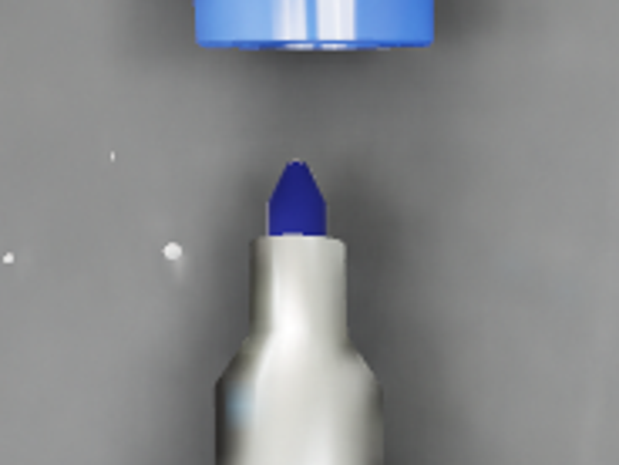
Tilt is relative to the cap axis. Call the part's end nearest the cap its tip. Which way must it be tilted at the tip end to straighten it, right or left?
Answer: left
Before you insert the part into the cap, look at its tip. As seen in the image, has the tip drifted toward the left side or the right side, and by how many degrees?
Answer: The right side, 1.9 degrees
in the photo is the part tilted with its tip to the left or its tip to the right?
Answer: right
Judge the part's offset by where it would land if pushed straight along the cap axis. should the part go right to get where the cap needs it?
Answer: yes
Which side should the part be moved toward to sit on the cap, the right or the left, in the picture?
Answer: right
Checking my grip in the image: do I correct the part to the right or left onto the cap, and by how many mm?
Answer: Right, 2 mm
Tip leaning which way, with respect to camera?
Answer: Away from the camera.
